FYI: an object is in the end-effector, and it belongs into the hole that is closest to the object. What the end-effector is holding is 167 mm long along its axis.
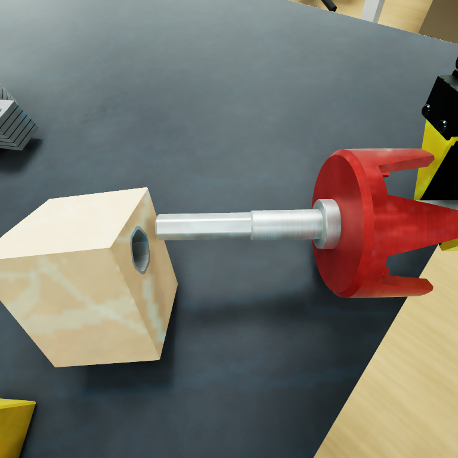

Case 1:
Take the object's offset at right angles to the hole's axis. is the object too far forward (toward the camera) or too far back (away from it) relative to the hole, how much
too far back, 7.1 mm
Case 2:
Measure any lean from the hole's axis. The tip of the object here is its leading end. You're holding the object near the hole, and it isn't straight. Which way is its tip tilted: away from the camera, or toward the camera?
toward
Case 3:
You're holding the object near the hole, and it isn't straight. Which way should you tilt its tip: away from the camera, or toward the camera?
away
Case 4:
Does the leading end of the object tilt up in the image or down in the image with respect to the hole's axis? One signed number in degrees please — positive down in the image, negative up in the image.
-5
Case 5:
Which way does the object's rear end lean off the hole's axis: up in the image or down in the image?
down
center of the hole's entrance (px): [140, 250]
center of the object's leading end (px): [157, 227]
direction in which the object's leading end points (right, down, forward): [-1.00, 0.02, 0.00]
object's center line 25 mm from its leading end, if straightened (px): [218, 220]
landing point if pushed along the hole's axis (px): [145, 228]
